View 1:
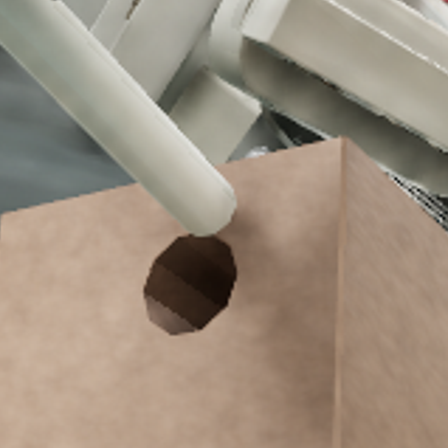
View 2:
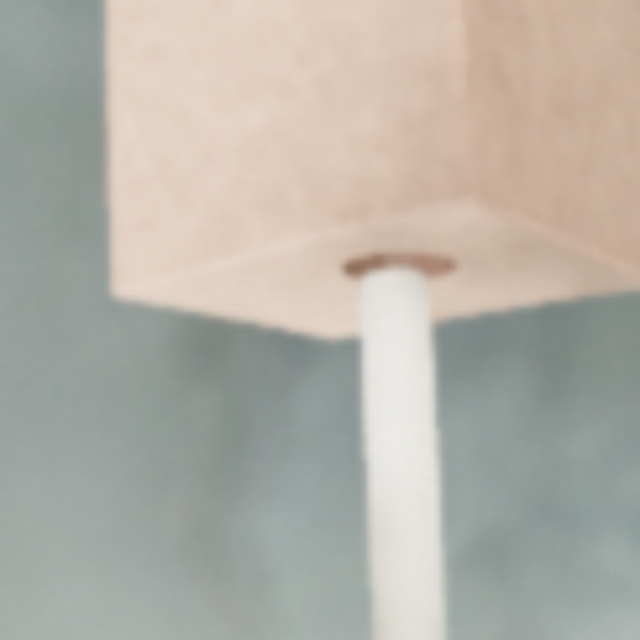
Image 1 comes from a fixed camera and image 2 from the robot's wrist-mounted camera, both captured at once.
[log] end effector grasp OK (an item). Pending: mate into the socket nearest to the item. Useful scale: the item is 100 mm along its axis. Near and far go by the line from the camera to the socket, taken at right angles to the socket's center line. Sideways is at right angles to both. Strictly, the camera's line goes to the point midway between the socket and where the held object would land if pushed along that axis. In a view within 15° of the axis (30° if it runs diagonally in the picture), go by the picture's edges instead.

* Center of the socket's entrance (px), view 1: (189, 282)
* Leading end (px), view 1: (208, 209)
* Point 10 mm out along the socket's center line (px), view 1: (124, 237)
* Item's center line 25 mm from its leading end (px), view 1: (53, 46)
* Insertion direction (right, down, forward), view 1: [0.51, 0.39, 0.76]
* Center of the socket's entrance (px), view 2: (399, 267)
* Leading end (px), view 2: (393, 279)
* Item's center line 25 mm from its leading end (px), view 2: (407, 592)
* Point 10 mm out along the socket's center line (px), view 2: (403, 384)
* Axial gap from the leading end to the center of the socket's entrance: 0.3 cm
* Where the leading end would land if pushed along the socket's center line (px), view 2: (392, 248)
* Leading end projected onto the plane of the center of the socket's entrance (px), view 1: (224, 221)
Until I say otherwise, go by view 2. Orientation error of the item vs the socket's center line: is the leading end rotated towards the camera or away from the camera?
Away
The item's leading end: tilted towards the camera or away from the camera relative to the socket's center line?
Away
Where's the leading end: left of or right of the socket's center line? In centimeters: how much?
0.0 cm
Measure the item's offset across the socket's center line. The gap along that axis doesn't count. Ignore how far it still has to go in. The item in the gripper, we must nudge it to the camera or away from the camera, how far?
Away from the camera, 6 mm.
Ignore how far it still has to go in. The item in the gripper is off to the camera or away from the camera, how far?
To the camera, 6 mm.
